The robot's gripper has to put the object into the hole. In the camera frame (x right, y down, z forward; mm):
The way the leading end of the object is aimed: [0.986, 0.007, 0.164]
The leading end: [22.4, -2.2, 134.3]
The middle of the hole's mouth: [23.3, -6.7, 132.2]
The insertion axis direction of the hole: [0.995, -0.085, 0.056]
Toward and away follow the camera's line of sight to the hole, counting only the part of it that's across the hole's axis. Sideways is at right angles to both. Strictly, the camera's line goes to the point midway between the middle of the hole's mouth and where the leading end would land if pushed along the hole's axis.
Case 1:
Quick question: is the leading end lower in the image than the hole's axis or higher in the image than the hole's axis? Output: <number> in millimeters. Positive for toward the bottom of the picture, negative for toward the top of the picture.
4.4
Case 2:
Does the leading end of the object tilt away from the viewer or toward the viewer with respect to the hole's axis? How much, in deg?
6° away
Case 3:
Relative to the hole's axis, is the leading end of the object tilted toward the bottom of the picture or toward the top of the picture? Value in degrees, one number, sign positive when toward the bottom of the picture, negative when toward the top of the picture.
5
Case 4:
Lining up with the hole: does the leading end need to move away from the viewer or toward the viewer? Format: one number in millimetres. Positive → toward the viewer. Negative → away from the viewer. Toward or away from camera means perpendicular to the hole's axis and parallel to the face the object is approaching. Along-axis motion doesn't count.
2.1
